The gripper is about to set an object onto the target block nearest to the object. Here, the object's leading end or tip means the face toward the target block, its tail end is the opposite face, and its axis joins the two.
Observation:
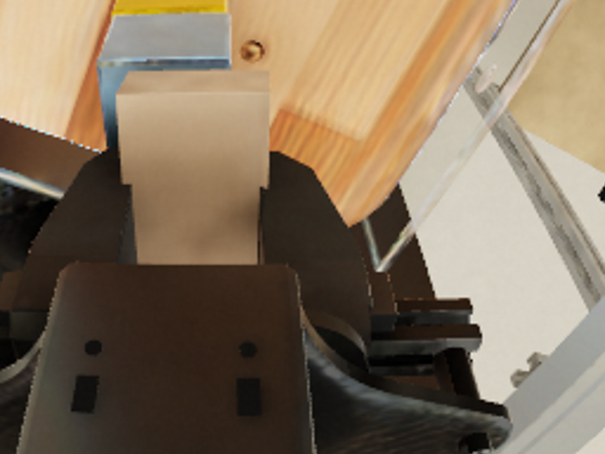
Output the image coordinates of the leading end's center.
(201, 198)

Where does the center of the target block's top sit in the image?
(170, 178)

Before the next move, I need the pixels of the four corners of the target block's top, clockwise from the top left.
(93, 61), (231, 57), (234, 274), (122, 275)

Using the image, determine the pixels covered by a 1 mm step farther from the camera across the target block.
3.6

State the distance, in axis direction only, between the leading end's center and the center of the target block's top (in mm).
7.0

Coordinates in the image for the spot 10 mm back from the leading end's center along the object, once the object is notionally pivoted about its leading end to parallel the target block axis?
(199, 225)

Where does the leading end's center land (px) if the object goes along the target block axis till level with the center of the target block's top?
(202, 180)

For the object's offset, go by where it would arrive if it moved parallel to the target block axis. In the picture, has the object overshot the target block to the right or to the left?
It has overshot to the right.

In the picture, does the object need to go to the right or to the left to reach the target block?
It needs to go to the left.

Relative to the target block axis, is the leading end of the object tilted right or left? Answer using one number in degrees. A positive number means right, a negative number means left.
1

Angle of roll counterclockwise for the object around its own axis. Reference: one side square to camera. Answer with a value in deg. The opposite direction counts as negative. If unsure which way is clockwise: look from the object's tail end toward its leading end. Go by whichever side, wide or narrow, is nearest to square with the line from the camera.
5

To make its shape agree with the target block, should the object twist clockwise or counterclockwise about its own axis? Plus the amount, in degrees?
1° counterclockwise

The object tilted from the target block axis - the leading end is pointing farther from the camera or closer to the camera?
farther
